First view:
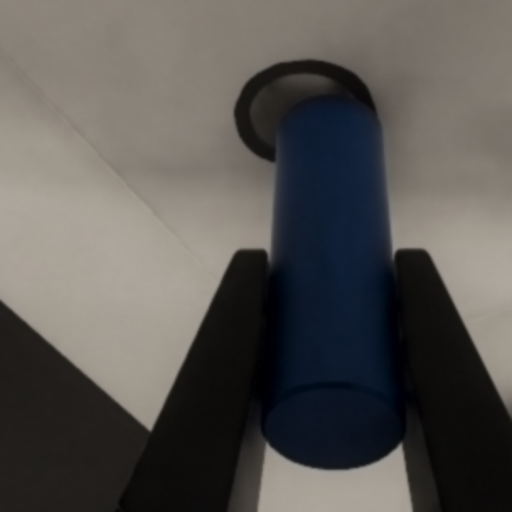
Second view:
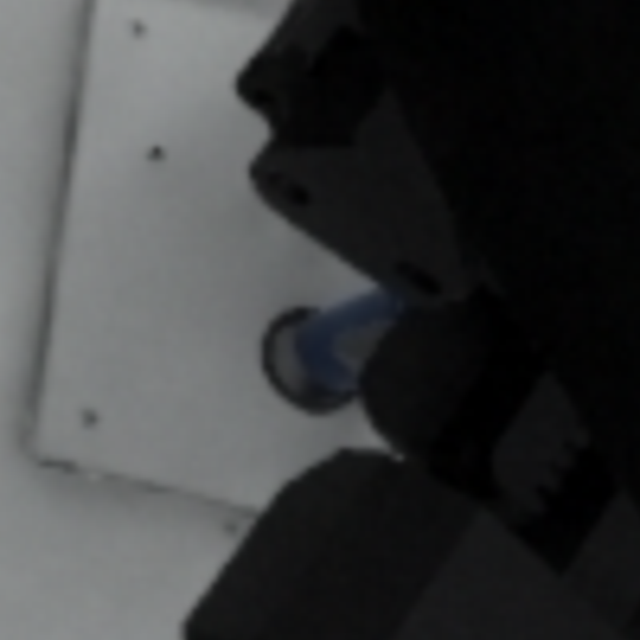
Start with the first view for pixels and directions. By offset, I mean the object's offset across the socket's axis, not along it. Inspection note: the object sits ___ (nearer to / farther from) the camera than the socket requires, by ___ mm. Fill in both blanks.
Farther from, 1.5 mm
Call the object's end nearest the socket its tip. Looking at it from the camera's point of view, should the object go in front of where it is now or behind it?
front
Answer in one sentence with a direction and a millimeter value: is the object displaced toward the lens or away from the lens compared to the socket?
It is displaced 1.5 mm away from the lens.
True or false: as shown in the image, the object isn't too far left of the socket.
True
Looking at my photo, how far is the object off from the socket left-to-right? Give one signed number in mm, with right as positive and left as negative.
+3.9 mm
